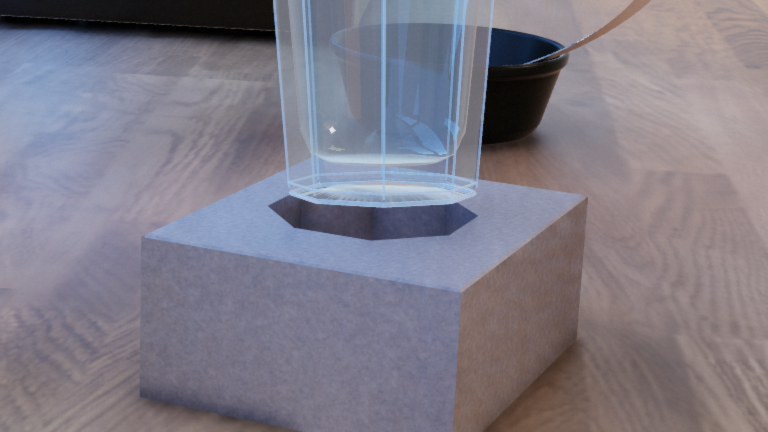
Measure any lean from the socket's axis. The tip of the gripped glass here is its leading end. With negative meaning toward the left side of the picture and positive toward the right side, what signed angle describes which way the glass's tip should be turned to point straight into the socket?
-2°
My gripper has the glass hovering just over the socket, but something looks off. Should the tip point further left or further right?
Further left.
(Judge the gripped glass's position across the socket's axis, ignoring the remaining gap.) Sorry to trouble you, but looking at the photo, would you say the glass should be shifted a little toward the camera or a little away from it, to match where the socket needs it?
toward
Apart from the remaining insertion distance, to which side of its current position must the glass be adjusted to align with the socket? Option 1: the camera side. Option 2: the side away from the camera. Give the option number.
1
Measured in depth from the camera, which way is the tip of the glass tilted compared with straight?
Toward the camera
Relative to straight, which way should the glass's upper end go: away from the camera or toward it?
Its upper end should go toward the camera.
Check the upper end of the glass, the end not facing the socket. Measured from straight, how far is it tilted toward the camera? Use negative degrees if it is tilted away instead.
-7°
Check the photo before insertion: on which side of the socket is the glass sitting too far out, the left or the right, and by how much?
The right, 3.0 mm
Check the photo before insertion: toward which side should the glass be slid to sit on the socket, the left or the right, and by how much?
The left, 3.0 mm
